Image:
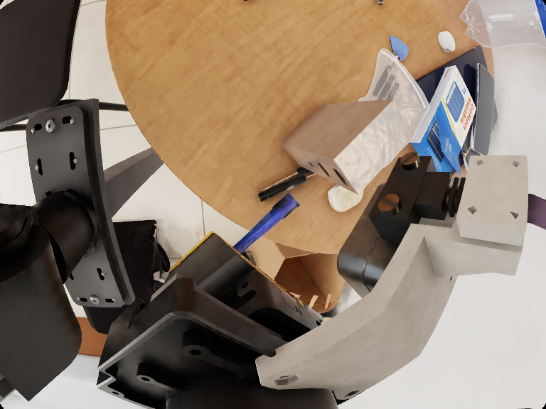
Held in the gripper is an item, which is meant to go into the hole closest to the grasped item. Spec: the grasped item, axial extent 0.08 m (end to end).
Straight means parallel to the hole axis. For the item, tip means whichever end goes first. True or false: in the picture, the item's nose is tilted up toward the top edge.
False

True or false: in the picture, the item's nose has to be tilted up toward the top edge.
True
